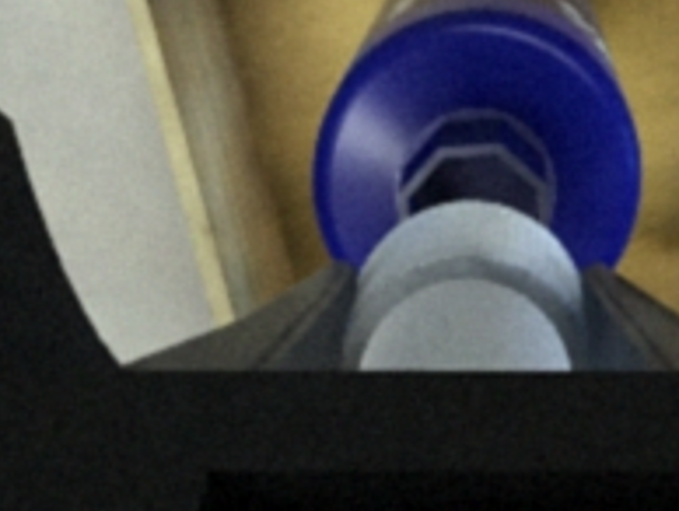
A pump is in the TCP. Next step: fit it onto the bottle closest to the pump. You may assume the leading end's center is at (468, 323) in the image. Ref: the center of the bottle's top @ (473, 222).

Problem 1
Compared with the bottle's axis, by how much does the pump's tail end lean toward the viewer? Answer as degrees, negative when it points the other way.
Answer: +1

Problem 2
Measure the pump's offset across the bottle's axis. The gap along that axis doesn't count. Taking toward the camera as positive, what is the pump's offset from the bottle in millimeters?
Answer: -2.1 mm

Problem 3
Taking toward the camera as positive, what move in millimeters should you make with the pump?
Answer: 2.1 mm
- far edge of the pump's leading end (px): (460, 449)
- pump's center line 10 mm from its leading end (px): (466, 361)
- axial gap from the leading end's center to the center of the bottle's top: 28.0 mm
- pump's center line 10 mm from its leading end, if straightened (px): (465, 362)
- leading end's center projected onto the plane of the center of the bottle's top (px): (473, 238)
